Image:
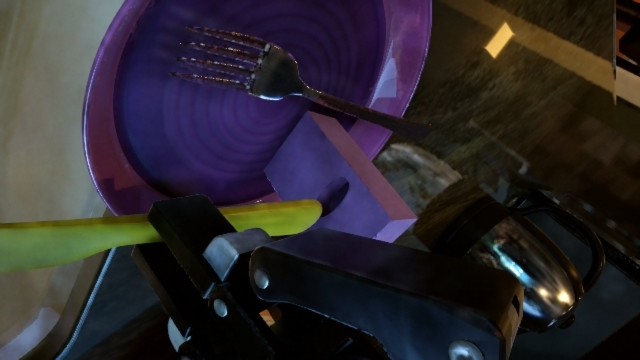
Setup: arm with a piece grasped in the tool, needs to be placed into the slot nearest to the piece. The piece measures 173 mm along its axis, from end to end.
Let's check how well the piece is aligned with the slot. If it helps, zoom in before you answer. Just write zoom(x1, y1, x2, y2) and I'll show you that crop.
zoom(210, 120, 400, 310)
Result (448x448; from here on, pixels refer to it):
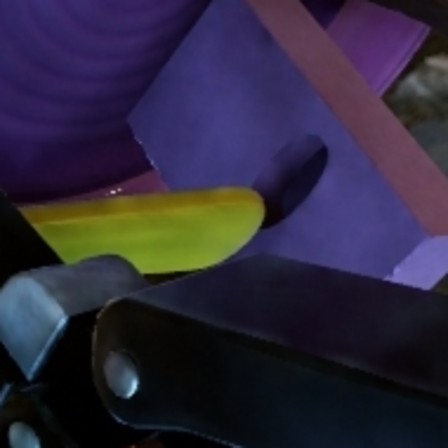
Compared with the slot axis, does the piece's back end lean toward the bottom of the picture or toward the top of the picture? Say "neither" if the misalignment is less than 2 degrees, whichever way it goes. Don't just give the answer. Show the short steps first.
Leading end at (252,226)
50 mm back along its center line: (53,240)
If it were straight, that would be at (66,234)
The difference has a component of 5.5 px toward the bottom of the picture
At about 5.81 px/mm, that's 5.5 / 5.81 = 0.9 mm
Its back end leans asin(0.9 / 50) = 1° that way, so its leading end points toward the top of the picture
So: neither
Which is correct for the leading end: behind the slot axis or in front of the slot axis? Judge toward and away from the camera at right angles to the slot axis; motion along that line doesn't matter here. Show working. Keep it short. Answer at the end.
Leading end at (252,226), slot at (285,181)
Gap along the axis ≈ 9.7 mm
Pushed straight in, it lands at (279,224)
Its miss has a component of 6.1 px away from the viewer
Scale that way ≈ 3.53 px/mm
Offset = 6.1 / 3.53 = 1.7 mm
So: behind
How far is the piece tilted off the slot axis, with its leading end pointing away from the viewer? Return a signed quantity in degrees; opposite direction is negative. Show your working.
If it were straight, the piece would be seen about 40° from end-on
It's seen about 44° from end-on
Its back end leans 44 - 40 = 4° away from the viewer, so its leading end points toward the viewer
So: -4
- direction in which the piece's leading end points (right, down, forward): [0.68, 0.02, 0.73]
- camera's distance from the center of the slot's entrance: 19.6 cm
